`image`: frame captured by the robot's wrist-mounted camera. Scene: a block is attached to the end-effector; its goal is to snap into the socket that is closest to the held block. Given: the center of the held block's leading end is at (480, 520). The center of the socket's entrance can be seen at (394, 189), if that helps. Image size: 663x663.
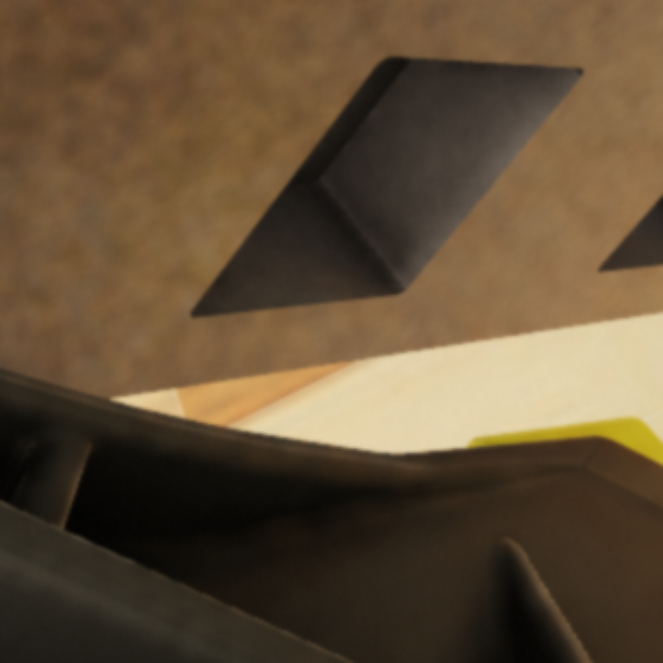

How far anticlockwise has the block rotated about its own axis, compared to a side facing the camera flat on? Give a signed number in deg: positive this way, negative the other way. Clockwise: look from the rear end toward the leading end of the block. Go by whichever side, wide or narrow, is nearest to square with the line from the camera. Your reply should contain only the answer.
+34

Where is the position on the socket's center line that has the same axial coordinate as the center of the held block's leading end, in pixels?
(568, 406)

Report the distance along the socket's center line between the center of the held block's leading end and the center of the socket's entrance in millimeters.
29.2 mm

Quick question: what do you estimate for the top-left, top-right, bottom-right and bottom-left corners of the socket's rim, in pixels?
(383, 56), (587, 68), (402, 294), (185, 318)

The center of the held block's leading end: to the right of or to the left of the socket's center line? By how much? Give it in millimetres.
left, 13.7 mm

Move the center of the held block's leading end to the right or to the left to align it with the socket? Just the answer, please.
right

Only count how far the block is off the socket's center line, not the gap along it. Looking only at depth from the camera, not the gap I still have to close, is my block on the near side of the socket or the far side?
It's on the far side.

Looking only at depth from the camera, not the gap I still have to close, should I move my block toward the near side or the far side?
Toward the near side.

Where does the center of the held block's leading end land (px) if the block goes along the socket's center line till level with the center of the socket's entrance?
(320, 309)

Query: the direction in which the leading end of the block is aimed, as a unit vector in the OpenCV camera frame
[-0.57, -0.66, 0.49]

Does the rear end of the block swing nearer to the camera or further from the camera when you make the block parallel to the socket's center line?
further

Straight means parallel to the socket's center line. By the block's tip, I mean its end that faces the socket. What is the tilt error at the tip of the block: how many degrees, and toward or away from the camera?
8° away from the camera
